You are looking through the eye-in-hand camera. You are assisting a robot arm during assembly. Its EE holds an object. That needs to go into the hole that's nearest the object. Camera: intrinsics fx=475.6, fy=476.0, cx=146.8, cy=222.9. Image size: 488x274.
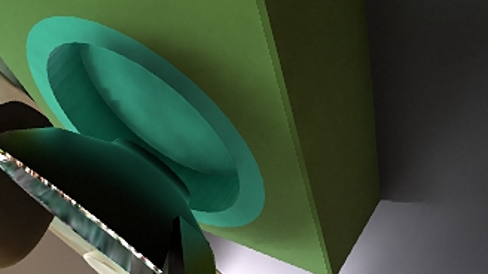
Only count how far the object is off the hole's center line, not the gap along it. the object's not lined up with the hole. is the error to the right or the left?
to the right
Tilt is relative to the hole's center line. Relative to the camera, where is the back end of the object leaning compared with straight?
Away from the camera
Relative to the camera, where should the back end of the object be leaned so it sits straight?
Toward the camera
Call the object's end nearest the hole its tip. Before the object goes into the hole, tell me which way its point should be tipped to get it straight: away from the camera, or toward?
Away
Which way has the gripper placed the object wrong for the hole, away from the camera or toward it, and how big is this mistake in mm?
Toward the camera, 3.9 mm.
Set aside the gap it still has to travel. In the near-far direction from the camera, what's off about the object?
It's too near the camera.
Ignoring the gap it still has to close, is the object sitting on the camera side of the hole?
Yes
